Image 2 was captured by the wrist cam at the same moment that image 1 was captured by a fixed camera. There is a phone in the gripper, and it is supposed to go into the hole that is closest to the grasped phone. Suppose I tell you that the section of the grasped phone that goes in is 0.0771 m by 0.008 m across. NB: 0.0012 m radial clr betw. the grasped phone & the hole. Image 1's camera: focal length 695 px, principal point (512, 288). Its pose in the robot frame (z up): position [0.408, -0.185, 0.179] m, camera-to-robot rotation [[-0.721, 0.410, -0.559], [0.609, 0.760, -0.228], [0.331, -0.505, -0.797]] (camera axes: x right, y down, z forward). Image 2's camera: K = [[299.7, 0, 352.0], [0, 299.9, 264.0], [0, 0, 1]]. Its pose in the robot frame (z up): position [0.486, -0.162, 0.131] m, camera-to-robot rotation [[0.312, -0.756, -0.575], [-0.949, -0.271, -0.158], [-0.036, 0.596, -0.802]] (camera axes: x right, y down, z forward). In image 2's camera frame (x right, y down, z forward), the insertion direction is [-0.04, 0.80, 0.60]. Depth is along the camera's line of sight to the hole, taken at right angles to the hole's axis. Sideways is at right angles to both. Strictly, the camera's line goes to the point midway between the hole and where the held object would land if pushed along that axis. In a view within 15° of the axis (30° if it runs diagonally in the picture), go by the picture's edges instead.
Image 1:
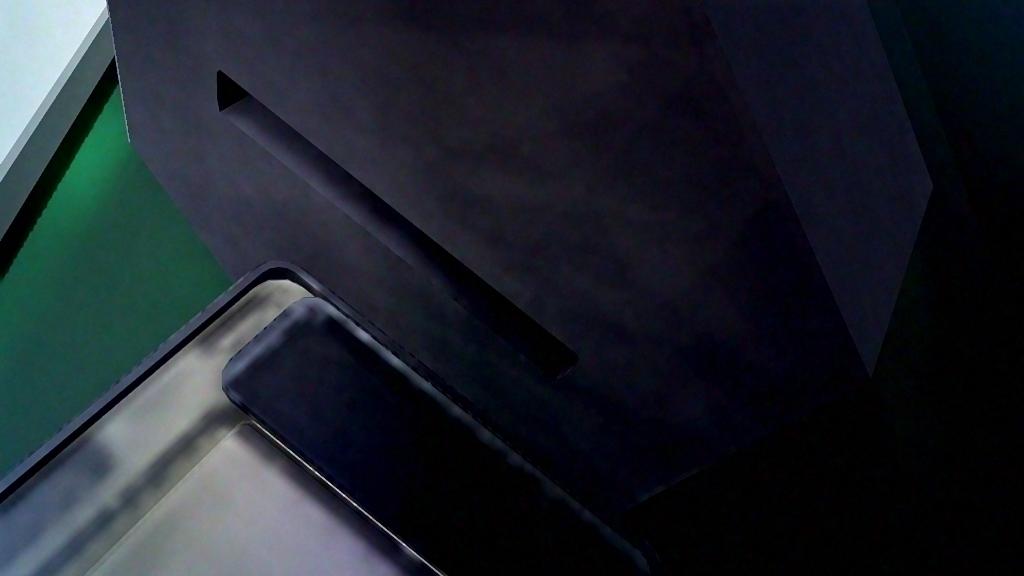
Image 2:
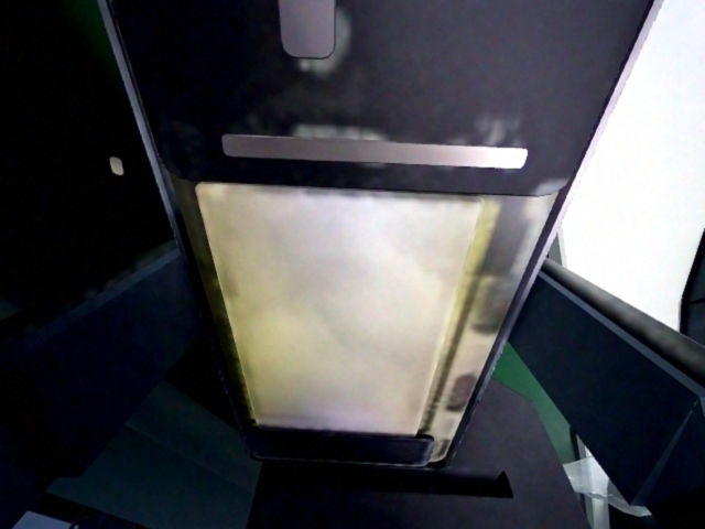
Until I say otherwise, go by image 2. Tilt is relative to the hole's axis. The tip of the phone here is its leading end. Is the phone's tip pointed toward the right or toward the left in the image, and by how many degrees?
Toward the right, 2°
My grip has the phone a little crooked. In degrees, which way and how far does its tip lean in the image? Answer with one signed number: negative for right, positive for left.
-2°
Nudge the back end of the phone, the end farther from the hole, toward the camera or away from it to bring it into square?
Toward the camera
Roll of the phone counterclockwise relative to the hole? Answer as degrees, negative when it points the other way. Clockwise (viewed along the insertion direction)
0
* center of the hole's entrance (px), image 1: (389, 227)
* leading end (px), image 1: (466, 408)
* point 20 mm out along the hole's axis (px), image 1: (308, 297)
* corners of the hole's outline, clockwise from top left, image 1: (216, 67), (581, 358), (557, 383), (217, 110)
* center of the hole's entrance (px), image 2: (416, 478)
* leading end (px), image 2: (348, 455)
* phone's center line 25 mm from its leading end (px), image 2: (350, 421)
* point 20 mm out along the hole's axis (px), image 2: (425, 458)
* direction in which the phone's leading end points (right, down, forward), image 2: [-0.04, 0.83, 0.55]
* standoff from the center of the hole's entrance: 0.0173 m
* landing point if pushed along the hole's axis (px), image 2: (346, 472)
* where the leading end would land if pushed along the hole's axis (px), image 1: (523, 336)
